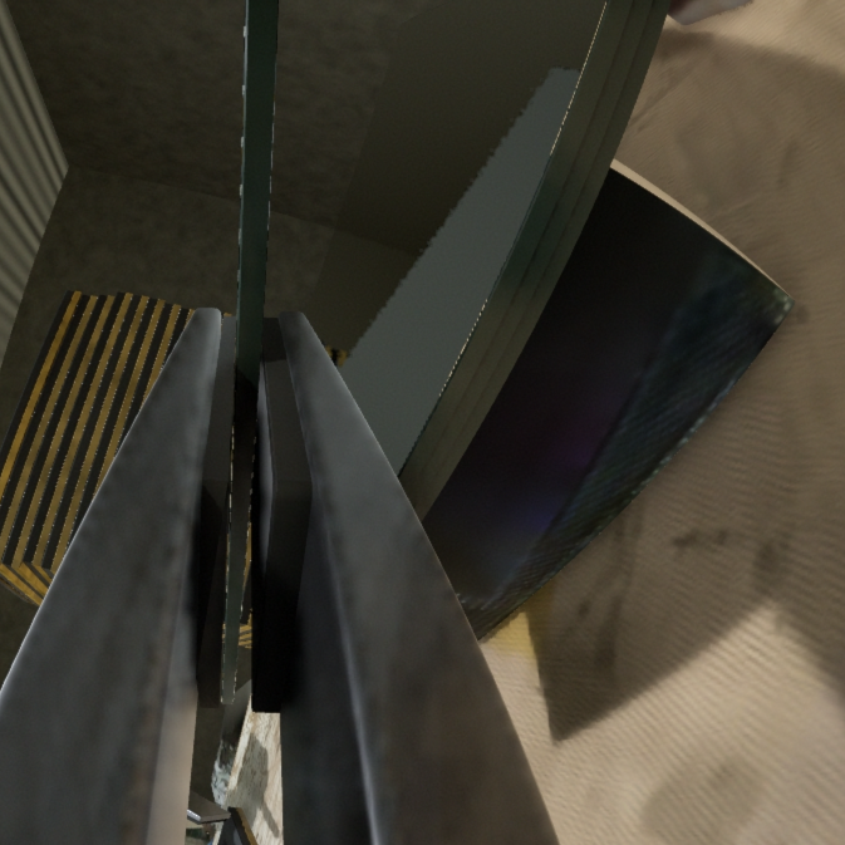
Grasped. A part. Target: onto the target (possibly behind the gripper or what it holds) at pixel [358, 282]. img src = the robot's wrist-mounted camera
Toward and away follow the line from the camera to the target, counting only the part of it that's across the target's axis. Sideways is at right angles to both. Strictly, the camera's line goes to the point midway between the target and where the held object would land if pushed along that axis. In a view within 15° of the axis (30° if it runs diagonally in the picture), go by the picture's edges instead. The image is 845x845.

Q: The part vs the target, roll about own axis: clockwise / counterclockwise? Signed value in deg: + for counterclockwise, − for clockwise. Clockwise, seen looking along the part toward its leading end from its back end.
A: -4

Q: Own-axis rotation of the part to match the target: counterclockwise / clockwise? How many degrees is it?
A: Counterclockwise, 4°

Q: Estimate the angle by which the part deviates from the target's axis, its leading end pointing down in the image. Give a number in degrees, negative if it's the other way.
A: -13

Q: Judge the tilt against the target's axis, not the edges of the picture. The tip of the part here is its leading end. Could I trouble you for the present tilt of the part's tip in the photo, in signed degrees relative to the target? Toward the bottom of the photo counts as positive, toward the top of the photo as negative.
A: -13°

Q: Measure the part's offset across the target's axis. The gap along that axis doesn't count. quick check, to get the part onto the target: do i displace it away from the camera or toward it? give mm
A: away from the camera, 6.7 mm

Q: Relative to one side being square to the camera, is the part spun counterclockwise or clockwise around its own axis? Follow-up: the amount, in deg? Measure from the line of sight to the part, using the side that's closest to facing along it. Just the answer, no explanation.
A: Clockwise, 22°

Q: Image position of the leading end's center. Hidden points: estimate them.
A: [251, 249]

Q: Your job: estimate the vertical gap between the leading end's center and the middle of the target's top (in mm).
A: 29.6 mm

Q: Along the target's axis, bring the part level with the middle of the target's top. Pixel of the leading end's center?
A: [363, 282]

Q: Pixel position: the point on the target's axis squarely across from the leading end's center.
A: [251, 250]
